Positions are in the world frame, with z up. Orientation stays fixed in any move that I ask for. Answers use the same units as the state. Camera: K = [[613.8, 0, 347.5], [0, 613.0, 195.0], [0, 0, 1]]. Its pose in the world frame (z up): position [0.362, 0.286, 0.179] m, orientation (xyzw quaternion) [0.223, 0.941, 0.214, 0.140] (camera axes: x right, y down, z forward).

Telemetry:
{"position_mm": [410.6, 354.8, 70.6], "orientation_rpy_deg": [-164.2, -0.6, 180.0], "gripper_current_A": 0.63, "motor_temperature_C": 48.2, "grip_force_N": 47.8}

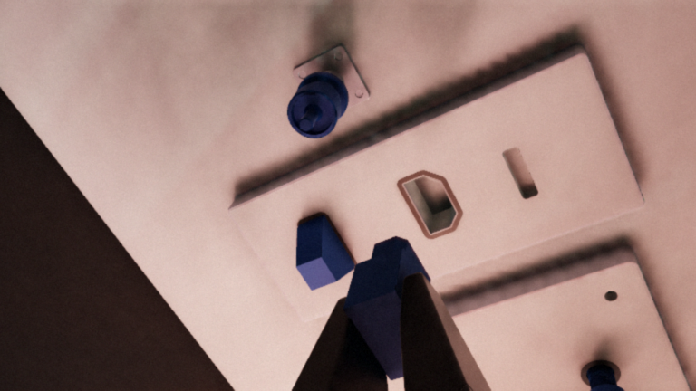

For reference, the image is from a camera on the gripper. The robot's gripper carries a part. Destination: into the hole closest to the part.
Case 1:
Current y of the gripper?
354.8
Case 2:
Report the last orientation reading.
[-164.2, -0.6, 180.0]
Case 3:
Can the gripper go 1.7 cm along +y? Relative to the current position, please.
[0.0, 17.0, 0.0]
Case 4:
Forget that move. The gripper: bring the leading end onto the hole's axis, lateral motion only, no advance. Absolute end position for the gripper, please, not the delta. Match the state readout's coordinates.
[407.9, 360.3, 70.6]
